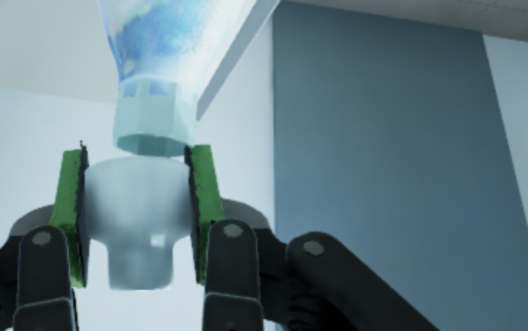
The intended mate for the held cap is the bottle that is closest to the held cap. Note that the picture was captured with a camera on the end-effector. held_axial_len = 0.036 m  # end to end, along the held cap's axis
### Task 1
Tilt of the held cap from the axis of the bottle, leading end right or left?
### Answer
Left

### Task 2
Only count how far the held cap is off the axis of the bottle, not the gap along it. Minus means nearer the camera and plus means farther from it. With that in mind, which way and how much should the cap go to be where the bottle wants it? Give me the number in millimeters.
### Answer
+3.2 mm

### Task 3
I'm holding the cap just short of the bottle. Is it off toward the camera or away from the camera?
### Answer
It's off toward the camera.

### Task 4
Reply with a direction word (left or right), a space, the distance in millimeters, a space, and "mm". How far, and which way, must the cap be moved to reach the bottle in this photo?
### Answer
right 4.0 mm

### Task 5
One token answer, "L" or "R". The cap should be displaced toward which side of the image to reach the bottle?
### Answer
R
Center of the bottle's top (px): (152, 146)
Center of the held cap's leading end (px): (137, 169)
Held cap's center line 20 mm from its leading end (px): (139, 233)
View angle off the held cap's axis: 75°
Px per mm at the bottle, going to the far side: 0.9
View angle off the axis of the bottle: 72°
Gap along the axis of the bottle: 9.3 mm
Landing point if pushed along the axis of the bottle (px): (140, 142)
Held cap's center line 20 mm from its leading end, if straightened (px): (129, 233)
